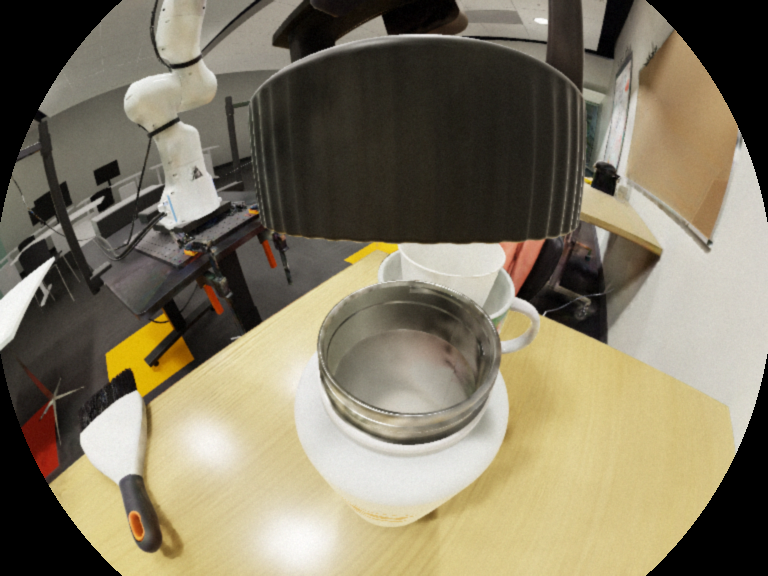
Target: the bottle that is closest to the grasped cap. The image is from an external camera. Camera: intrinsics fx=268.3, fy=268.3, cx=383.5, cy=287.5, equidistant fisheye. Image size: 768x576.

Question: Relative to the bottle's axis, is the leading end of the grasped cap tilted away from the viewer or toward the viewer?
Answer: toward
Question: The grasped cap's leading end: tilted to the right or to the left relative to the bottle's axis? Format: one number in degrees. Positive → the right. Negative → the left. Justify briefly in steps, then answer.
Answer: Leading end at [419, 202]
30 mm back along its center line: [414, 72]
If it were straight, that would be at [424, 66]
The difference has a component of 9.8 px to the left
At about 4.88 px/mm, that's 9.8 / 4.88 = 2.0 mm
Its top leans asin(2.0 / 30) = 4° that way, so its leading end points to the right
So: 4
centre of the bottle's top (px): [410, 332]
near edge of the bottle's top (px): [401, 419]
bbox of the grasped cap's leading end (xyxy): [261, 188, 578, 247]
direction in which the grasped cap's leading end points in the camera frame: [0.04, 0.90, 0.44]
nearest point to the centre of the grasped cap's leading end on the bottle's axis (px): [420, 202]
